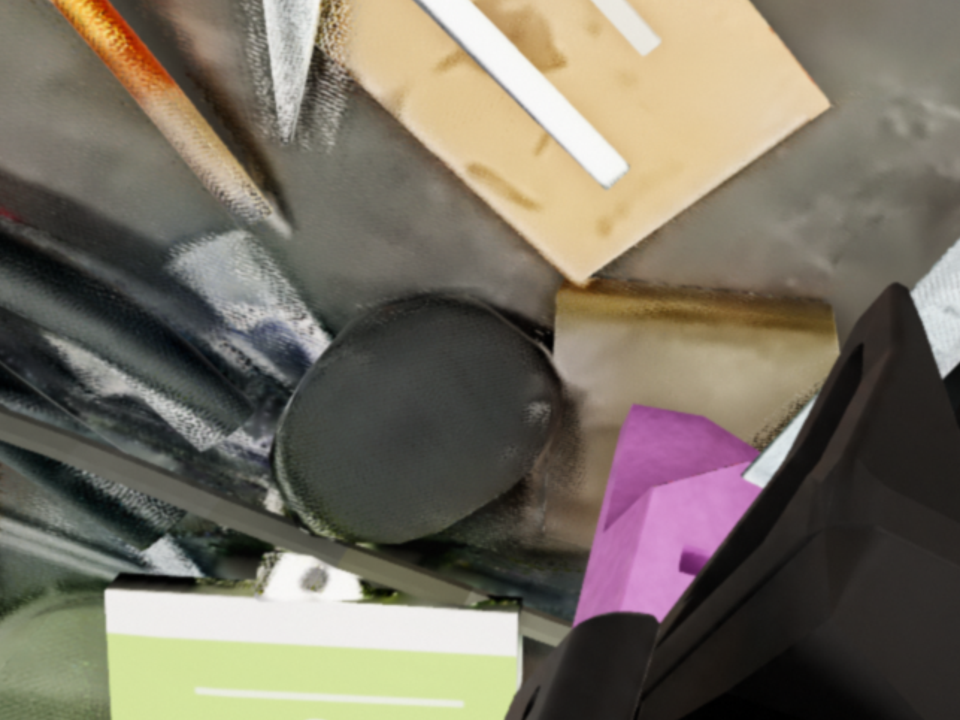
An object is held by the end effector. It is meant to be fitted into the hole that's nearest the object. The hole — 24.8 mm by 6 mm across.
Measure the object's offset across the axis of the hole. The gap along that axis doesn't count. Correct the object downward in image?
Yes
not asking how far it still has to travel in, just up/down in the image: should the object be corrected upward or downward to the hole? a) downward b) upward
a
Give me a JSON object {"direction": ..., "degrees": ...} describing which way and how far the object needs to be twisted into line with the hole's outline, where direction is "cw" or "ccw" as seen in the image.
{"direction": "ccw", "degrees": 7}
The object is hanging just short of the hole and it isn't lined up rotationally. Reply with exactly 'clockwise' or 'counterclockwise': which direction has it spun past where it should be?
clockwise
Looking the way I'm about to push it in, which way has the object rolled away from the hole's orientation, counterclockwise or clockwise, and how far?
Clockwise, 7°.
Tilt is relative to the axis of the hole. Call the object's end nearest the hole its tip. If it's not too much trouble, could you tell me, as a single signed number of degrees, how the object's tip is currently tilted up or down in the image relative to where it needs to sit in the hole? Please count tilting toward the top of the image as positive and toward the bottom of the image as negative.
-9°
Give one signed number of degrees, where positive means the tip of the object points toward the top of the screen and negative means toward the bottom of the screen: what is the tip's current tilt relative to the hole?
-9
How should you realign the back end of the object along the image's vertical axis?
Tilt it down
